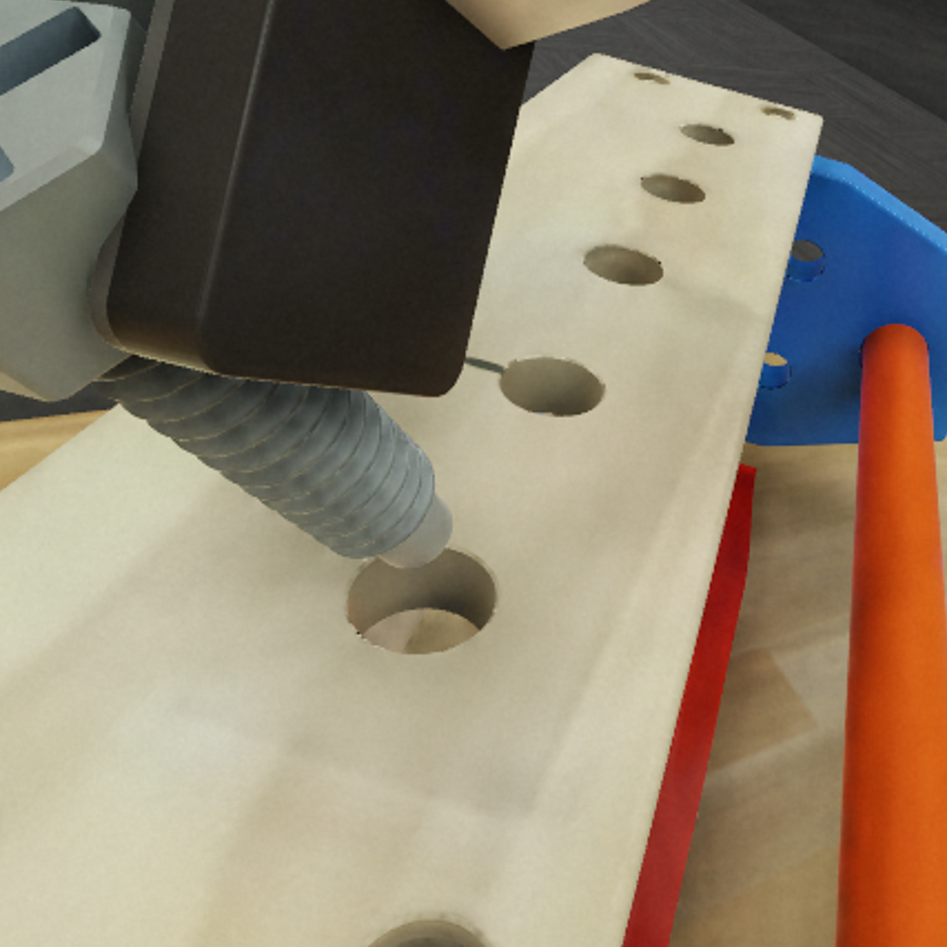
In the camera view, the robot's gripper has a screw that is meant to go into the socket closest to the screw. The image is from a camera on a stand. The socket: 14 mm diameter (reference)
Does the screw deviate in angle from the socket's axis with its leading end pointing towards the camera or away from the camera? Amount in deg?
21 degrees away
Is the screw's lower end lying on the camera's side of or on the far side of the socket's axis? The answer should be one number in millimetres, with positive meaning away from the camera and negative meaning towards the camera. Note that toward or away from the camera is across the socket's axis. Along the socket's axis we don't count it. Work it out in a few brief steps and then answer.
Leading end at [417, 532], socket at [423, 594]
Gap along the axis ≈ 8.1 mm
Pushed straight in, it lands at [415, 591]
Its miss has a component of 3.6 px away from the camera
Scale that way ≈ 7.66 px/mm
Offset = 3.6 / 7.66 = 0.5 mm
=> 0.5
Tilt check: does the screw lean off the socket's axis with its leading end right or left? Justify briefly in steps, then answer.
Leading end at [417, 532]
30 mm back along its center line: [220, 365]
If it were straight, that would be at [426, 249]
The difference has a component of 192.9 px left
At about 15.45 px/mm, that's 192.9 / 15.45 = 12.5 mm
Its top leans asin(12.5 / 30) = 25° that way, so its leading end points right
=> Right
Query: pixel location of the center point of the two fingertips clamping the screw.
[152, 331]
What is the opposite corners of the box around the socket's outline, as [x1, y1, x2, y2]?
[347, 543, 496, 652]
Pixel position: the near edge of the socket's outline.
[421, 652]
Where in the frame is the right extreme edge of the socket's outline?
[496, 592]
